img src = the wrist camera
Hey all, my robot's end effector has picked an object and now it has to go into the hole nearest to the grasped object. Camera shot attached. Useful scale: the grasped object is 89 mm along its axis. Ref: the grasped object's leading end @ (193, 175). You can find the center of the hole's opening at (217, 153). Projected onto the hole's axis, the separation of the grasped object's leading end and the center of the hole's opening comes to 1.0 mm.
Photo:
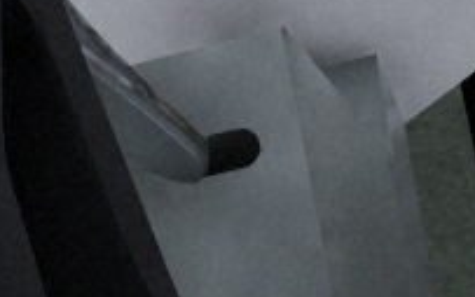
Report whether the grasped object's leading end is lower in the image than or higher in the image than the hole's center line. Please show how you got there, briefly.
Leading end at (193, 175), hole at (217, 153)
Gap along the axis ≈ 1.0 mm
Pushed straight in, it lands at (196, 178)
Its miss has a component of 21.8 px toward the bottom of the picture
Scale that way ≈ 10.26 px/mm
Offset = 21.8 / 10.26 = 2.1 mm
Answer: Lower

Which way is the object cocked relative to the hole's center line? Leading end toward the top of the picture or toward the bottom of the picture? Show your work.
Leading end at (193, 175)
10 mm back along its center line: (151, 136)
If it were straight, that would be at (158, 147)
The difference has a component of 12.3 px toward the top of the picture
At about 10.77 px/mm, that's 12.3 / 10.77 = 1.1 mm
Its rear end leans asin(1.1 / 10) = 6° that way, so its leading end points toward the bottom of the picture
Answer: Down

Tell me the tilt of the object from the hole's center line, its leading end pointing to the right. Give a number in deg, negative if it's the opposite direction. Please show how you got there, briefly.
Leading end at (193, 175)
10 mm back along its center line: (151, 136)
If it were straight, that would be at (158, 147)
The difference has a component of 6.8 px to the left
At about 10.58 px/mm, that's 6.8 / 10.58 = 0.6 mm
Its rear end leans asin(0.6 / 10) = 3° that way, so its leading end points to the right
Answer: 3

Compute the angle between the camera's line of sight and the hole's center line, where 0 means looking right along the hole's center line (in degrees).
23°

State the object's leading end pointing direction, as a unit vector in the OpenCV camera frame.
[0.48, 0.50, 0.73]
